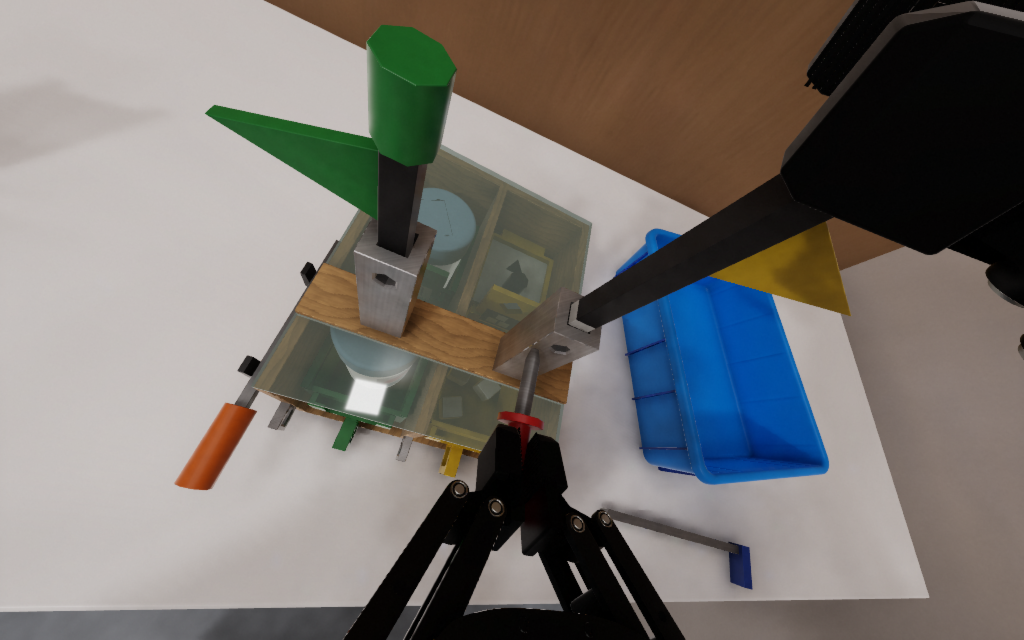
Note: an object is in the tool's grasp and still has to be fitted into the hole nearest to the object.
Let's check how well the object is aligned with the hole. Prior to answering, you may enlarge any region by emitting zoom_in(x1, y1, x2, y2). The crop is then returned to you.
zoom_in(470, 320, 580, 430)
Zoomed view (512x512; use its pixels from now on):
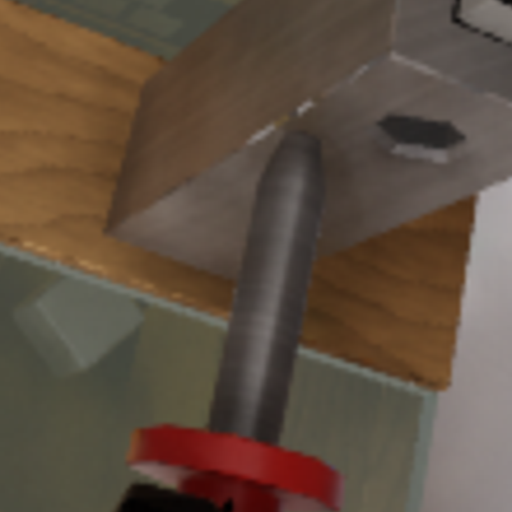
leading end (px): (302, 136)
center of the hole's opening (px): (420, 138)
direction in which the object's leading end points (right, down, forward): [0.21, -0.89, 0.40]
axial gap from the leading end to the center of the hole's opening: 1.4 mm
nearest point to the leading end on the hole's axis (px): (417, 153)
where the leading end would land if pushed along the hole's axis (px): (305, 121)
